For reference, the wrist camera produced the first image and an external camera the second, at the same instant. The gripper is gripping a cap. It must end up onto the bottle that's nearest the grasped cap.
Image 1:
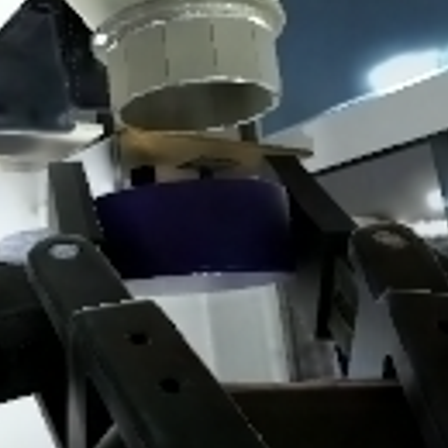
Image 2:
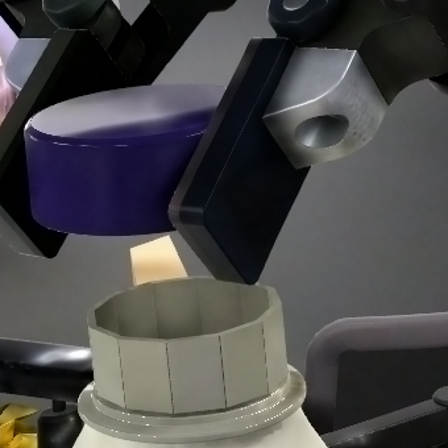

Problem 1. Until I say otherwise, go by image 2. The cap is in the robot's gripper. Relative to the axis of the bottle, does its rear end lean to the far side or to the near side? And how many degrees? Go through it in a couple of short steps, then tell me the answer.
Leading end at (147, 202)
10 mm back along its center line: (140, 148)
If it were straight, that would be at (141, 148)
The difference has a component of 0.0 px to the near side
At about 1.42 px/mm, that's 0.0 / 1.42 = 0.0 mm
Its rear end leans asin(0.0 / 10) = 0° that way
Answer: 0 degrees
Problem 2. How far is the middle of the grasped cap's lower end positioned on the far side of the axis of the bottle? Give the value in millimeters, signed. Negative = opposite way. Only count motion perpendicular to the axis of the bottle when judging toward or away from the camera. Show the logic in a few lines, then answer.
Image 2: leading end at (147, 202), bottle at (183, 307)
Image 1: leading end at (180, 200), bottle at (195, 108)
Let g be the gap along the axis, d the offset away from image 2's camera, and s the offset to the right in image 2
s ≈ -4.4 mm
In image 2 it looks 19.0 mm out along the axis: 0.95 g + 0.33 d = 19.0
In image 1 it looks 18.0 mm out along the axis: 0.95 g - 0.28 d - 0.14 s = 18.0
Solving: g = 19.1 mm, d = 2.6 mm
Answer: 2.6
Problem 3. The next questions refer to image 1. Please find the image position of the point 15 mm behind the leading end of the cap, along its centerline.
(188, 275)
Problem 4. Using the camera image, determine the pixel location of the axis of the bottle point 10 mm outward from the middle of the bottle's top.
(201, 154)
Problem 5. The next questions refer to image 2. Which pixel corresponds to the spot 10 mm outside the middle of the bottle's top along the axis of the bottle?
(177, 253)
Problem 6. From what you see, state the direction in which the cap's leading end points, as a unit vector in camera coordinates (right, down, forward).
[0.12, 0.95, 0.29]
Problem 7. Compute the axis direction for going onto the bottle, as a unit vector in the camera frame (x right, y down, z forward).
[0.12, 0.95, 0.29]
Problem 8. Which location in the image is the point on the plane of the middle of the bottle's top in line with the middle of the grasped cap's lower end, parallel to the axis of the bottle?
(158, 304)
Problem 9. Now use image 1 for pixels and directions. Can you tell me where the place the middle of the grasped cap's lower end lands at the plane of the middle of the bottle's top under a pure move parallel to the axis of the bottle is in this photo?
(170, 110)
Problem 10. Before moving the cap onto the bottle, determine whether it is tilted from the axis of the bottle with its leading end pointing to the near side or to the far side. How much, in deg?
0 degrees
